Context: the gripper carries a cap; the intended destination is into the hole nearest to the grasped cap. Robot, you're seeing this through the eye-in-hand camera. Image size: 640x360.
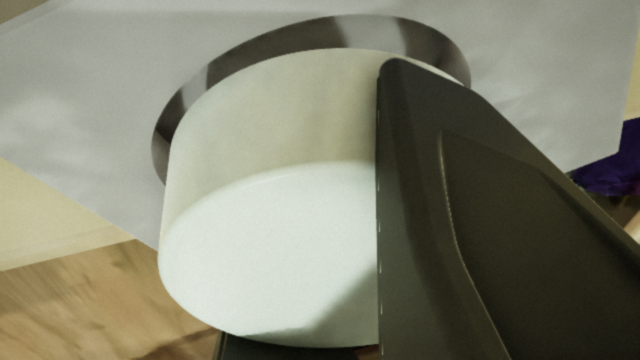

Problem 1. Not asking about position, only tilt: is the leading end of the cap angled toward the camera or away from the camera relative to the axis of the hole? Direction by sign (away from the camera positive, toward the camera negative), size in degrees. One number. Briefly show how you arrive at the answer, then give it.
If it were straight, the cap would be seen about 60° from end-on
It's seen about 52° from end-on
Its tail end leans 60 - 52 = 8° toward the camera, so its leading end points away from the camera
Final answer: 8

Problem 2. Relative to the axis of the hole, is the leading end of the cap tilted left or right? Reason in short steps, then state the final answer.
Leading end at (332, 169)
10 mm back along its center line: (336, 230)
If it were straight, that would be at (352, 232)
The difference has a component of 14.7 px left
At about 7.67 px/mm, that's 14.7 / 7.67 = 1.9 mm
Its tail end leans asin(1.9 / 10) = 11° that way, so its leading end points right
Final answer: Right

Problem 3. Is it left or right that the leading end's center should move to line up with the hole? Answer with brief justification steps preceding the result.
Leading end at (332, 169), hole at (316, 135)
Gap along the axis ≈ 6.5 mm
Pushed straight in, it lands at (321, 132)
Its miss has a component of 5.3 px right
Scale that way ≈ 6.94 px/mm
Offset = 5.3 / 6.94 = 0.8 mm
Final answer: Left
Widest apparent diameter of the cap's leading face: 324 px
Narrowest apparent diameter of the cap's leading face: 205 px
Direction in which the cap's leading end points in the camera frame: [-0.04, -0.79, 0.61]
